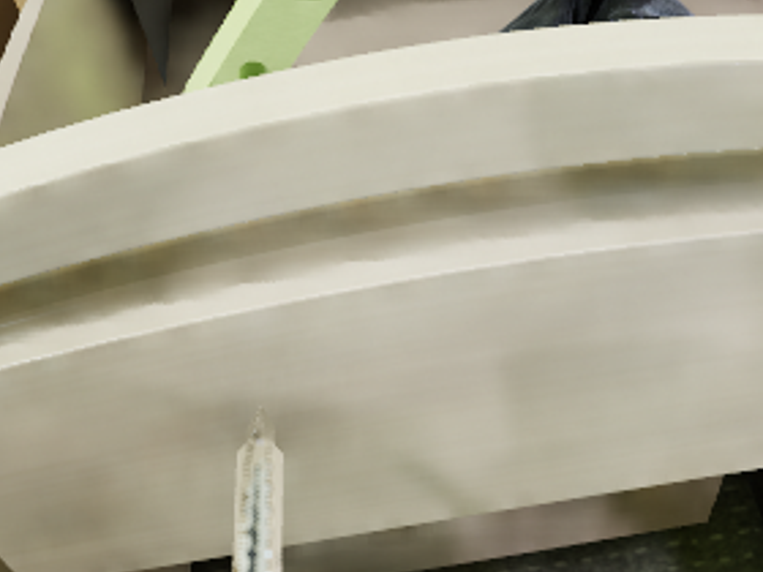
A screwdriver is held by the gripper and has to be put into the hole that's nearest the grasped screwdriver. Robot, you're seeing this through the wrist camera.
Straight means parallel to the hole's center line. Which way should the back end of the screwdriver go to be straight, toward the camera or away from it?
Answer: Toward the camera, by 7°.

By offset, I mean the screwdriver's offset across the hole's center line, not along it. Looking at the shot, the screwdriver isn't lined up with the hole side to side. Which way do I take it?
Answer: Left
